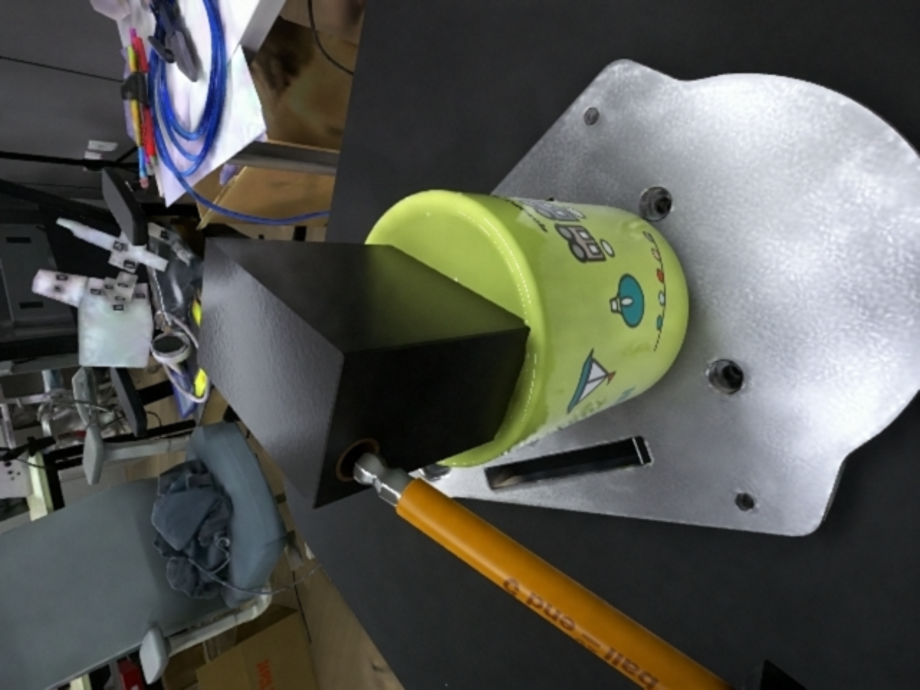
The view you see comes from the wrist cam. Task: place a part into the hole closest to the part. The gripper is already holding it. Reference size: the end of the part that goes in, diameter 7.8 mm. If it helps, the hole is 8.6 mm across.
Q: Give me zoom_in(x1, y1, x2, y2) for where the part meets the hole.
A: zoom_in(290, 380, 480, 570)
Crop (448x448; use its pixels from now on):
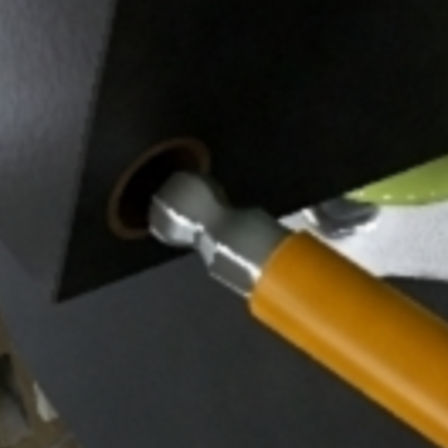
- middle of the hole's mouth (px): (160, 188)
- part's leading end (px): (166, 194)
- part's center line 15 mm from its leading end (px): (312, 293)
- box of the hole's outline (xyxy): [117, 146, 201, 229]
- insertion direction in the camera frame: [-0.68, -0.45, 0.58]
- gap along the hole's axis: 2 mm
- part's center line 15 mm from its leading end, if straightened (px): (277, 309)
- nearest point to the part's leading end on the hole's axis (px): (173, 202)
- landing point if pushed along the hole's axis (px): (152, 179)
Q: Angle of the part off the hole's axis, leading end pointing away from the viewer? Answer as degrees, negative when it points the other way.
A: -14.6
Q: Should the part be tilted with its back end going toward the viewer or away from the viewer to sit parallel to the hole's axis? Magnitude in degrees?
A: 14.6° toward
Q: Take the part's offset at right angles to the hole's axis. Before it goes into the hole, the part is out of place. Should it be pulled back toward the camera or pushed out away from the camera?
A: Pushed out
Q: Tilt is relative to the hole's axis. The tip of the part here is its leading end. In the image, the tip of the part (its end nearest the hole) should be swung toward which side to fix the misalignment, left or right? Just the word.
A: right
